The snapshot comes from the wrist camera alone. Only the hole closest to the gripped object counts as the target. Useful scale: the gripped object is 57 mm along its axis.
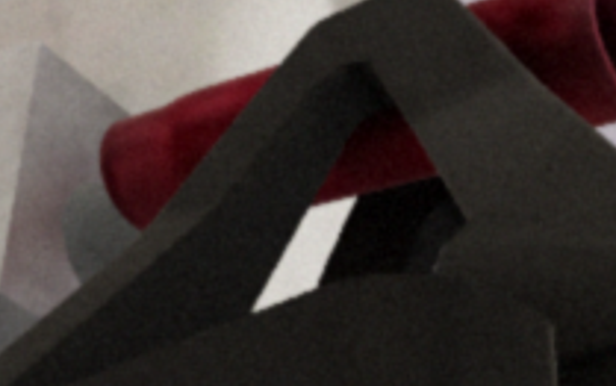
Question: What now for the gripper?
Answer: Tilt the gripped object's rear end 5.6° further from the camera, pivoting on its leading end. Move the gripped object 7 mm toward the bottom of the picture and 2 mm nearer to the camera. Then guide it straight in.
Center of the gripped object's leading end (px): [143, 178]
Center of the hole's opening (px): [112, 250]
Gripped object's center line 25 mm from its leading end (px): [330, 125]
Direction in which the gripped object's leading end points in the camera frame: [-0.80, 0.28, 0.53]
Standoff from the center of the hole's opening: 5 mm
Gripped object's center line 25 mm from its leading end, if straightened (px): [340, 118]
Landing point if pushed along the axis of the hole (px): [104, 190]
